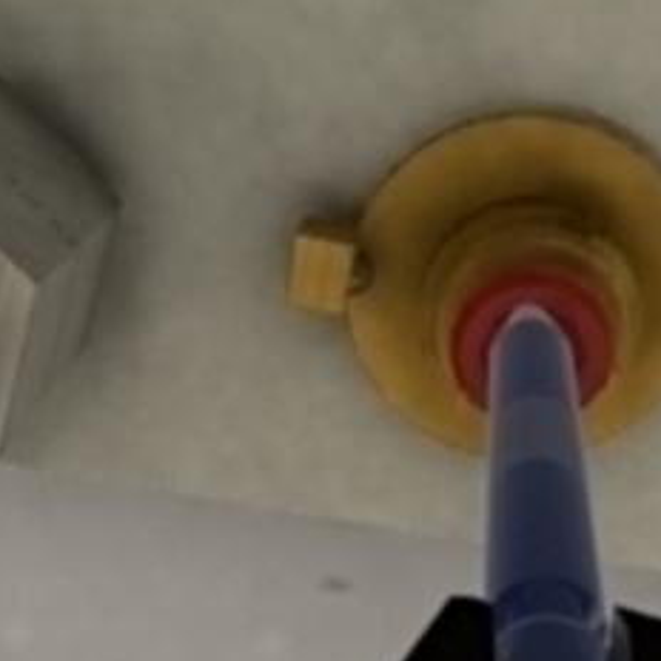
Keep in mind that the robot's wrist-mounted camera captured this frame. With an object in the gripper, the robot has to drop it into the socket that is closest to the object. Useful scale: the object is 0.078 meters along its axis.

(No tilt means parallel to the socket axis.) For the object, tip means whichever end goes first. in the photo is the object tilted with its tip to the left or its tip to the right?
right
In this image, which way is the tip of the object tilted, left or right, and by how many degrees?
Right, 2 degrees
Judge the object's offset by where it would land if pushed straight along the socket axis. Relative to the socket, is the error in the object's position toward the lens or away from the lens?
Toward the lens
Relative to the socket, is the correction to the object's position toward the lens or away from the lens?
Away from the lens
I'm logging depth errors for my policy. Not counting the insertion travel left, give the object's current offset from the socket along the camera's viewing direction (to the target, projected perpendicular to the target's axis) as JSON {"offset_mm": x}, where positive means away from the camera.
{"offset_mm": -5.4}
